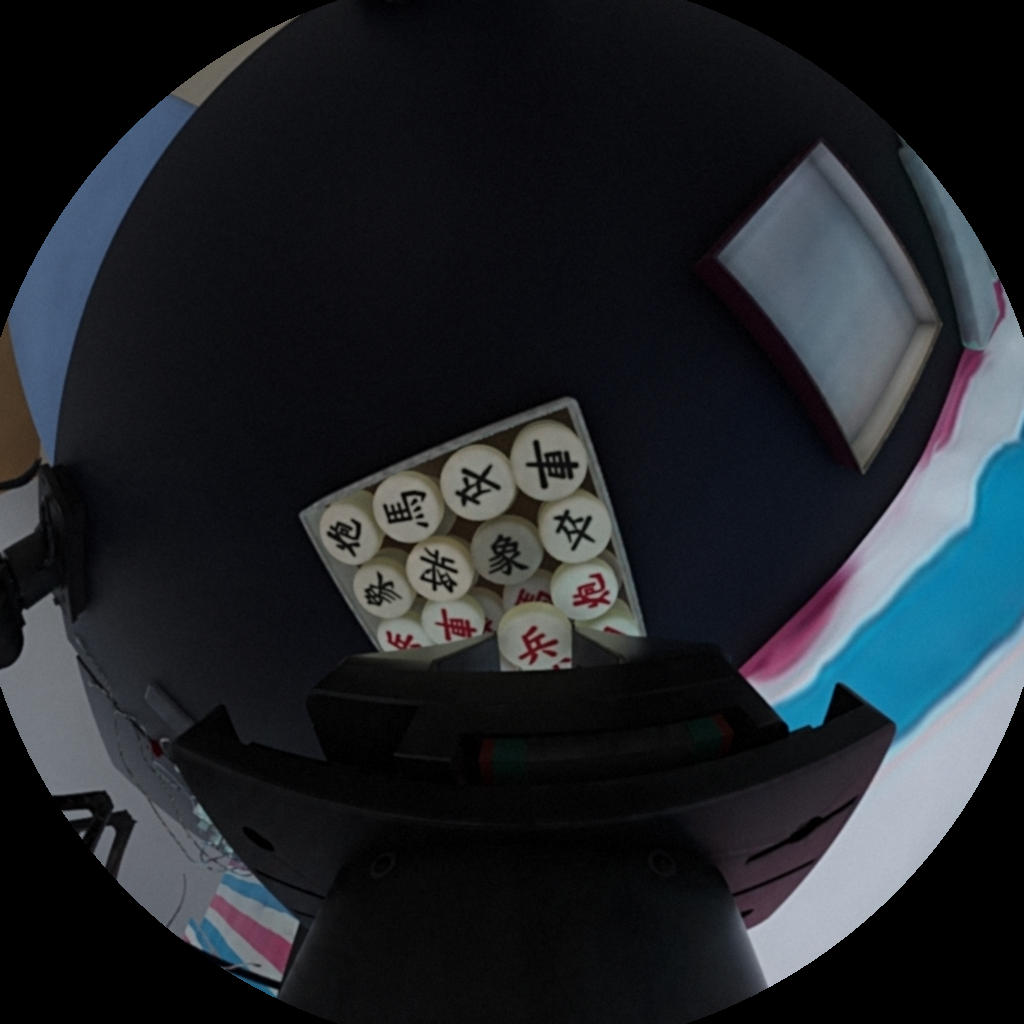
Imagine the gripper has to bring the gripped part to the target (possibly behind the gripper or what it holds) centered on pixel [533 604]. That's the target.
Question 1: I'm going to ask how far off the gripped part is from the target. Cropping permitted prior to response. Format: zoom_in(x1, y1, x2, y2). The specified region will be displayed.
zoom_in(450, 520, 590, 660)
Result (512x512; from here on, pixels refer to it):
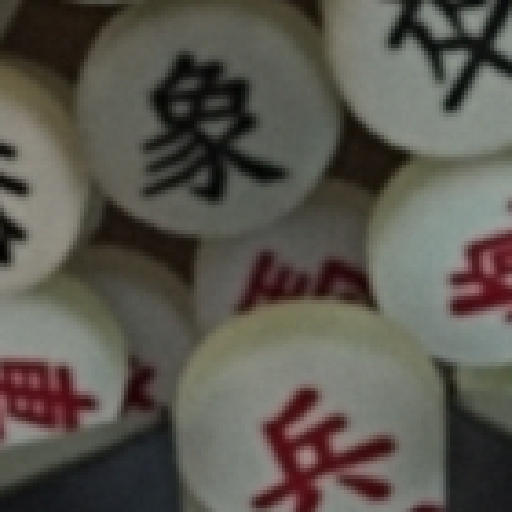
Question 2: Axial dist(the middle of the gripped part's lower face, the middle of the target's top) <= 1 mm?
No
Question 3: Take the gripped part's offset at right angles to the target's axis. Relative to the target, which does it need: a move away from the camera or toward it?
away
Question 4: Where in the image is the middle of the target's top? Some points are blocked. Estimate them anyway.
(306, 307)
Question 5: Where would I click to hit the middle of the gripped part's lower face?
(311, 397)
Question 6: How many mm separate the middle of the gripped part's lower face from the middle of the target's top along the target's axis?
20.8 mm
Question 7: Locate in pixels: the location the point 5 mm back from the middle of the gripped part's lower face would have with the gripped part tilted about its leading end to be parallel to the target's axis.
(311, 428)
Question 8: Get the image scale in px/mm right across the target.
8.7
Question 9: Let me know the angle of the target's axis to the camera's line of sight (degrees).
34°
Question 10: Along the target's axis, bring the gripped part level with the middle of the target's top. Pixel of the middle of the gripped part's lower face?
(308, 287)
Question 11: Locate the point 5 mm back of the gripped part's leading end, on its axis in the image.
(311, 428)
